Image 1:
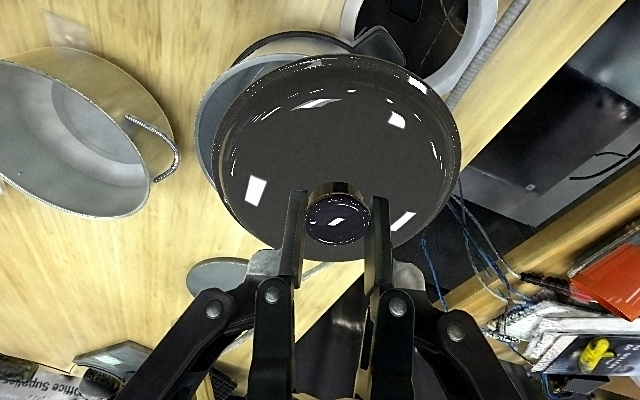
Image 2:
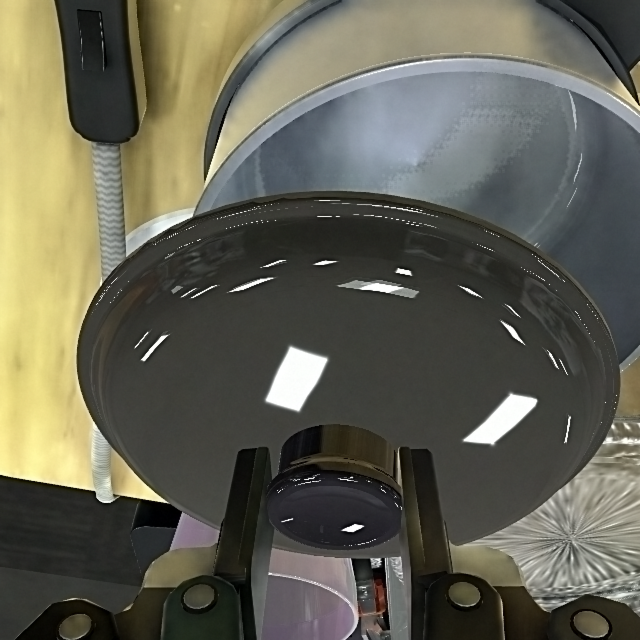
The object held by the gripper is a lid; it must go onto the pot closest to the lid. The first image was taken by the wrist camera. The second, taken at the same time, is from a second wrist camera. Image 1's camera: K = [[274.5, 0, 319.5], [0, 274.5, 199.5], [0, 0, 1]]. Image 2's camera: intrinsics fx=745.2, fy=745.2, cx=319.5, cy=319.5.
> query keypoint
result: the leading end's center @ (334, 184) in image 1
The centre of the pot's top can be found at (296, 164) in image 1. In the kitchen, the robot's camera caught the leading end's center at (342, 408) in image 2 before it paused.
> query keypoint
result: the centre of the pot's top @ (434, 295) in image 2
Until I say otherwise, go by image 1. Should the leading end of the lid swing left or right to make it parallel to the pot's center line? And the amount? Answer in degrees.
Right, 4 degrees
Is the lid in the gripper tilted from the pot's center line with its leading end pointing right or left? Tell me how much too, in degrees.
Left, 4 degrees
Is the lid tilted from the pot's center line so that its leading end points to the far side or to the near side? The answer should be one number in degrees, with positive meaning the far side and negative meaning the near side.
0
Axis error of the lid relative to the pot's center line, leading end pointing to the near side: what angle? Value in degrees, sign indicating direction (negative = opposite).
0
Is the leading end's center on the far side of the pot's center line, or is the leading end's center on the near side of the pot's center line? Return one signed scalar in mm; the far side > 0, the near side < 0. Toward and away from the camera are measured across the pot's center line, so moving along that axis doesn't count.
-10.9
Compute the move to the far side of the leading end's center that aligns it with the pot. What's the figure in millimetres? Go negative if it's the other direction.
10.9
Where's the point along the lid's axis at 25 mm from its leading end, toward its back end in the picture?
(336, 219)
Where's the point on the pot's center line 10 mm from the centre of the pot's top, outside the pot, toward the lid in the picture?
(294, 174)
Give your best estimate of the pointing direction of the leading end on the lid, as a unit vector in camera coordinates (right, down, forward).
[0.01, -0.66, 0.75]
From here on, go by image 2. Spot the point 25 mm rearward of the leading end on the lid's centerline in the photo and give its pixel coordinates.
(336, 502)
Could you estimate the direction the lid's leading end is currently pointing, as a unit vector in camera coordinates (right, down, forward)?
[0.07, -0.71, 0.70]
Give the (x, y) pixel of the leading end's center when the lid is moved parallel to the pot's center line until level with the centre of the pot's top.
(340, 324)
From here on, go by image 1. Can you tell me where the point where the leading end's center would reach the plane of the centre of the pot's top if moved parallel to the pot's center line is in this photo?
(336, 155)
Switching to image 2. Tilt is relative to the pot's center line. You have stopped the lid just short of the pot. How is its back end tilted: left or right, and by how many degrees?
Left, 4°
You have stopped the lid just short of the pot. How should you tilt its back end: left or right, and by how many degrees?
Right, 4°
